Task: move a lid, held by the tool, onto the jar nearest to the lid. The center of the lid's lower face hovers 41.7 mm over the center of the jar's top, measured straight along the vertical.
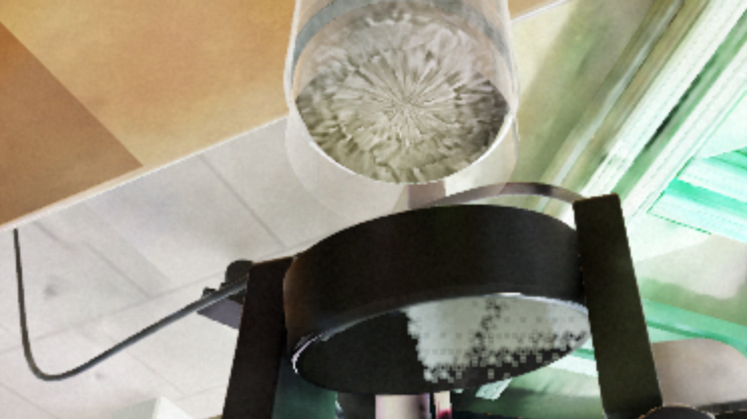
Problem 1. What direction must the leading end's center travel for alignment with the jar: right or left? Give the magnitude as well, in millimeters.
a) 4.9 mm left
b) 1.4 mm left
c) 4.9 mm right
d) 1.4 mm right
a

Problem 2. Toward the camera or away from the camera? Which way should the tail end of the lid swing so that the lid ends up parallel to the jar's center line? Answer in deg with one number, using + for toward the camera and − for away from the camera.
19

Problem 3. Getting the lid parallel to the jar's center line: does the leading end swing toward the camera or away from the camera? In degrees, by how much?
Away, 19 deg

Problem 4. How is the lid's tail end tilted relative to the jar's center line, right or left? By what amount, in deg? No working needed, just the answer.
Right, 6 deg
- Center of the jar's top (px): (404, 107)
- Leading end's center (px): (437, 275)
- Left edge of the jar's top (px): (299, 106)
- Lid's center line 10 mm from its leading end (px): (446, 337)
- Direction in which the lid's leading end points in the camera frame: [-0.16, -0.92, 0.36]
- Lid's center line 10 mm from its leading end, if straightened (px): (439, 327)
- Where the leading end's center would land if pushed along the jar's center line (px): (431, 107)
